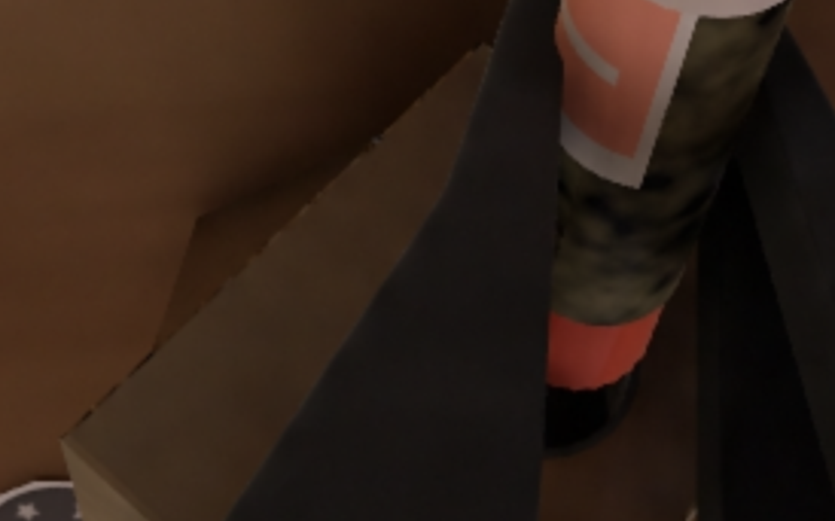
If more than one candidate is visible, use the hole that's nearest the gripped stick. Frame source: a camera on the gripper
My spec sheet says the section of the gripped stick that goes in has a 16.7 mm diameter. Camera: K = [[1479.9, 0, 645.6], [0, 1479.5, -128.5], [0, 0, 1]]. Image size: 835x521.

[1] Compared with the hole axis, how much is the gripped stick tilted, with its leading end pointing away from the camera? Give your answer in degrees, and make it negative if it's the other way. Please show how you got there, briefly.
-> Leading end at (573, 318)
50 mm back along its center line: (668, 23)
If it were straight, that would be at (663, 56)
The difference has a component of 33.2 px farther from the camera
At about 9.68 px/mm, that's 33.2 / 9.68 = 3.4 mm
Its tail end leans asin(3.4 / 50) = 4° that way, so its leading end points closer to the camera
Answer: -4
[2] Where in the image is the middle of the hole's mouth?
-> (542, 358)
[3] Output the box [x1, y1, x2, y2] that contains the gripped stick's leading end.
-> [494, 249, 650, 394]
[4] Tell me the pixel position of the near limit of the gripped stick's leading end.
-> (549, 389)
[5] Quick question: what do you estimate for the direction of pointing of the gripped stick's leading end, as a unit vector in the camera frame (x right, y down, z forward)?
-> [-0.19, 0.70, 0.69]
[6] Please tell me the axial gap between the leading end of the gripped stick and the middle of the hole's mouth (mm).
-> 12.4
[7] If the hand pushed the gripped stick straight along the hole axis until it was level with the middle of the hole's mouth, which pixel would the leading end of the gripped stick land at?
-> (556, 366)
